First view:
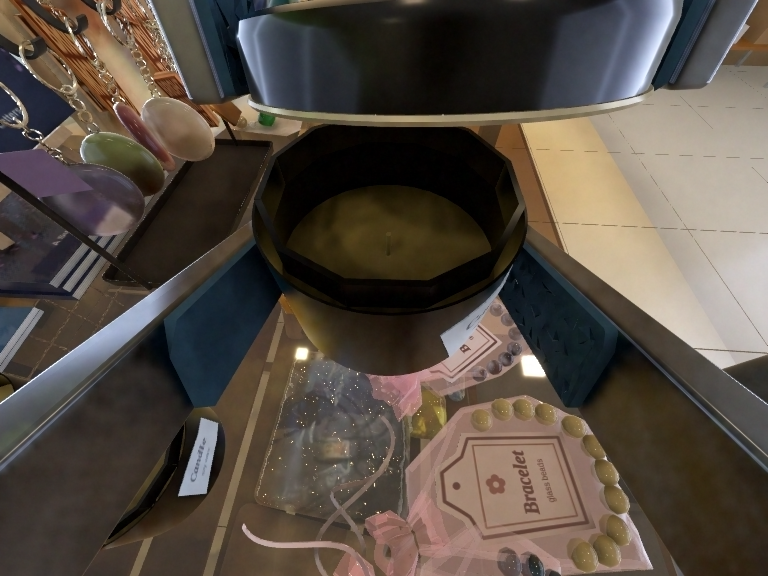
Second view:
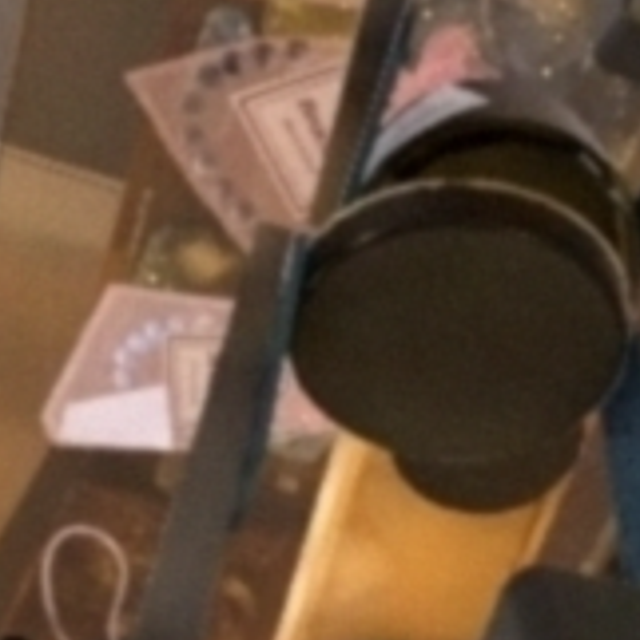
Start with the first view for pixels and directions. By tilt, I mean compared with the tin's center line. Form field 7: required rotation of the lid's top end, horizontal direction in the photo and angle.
Right, 4°
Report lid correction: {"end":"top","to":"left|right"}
{"end":"top","to":"right"}
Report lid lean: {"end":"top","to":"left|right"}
{"end":"top","to":"left"}
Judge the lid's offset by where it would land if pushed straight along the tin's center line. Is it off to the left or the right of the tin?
right
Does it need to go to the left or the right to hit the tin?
left
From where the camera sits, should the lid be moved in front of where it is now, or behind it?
in front
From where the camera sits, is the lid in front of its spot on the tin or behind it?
behind
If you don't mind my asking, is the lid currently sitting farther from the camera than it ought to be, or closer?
farther
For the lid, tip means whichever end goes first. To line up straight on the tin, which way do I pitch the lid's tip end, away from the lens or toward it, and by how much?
Away from the lens, 17°
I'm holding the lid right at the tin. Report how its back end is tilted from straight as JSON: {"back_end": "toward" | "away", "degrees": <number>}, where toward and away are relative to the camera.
{"back_end": "away", "degrees": 17}
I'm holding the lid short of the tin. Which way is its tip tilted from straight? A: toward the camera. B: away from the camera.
A
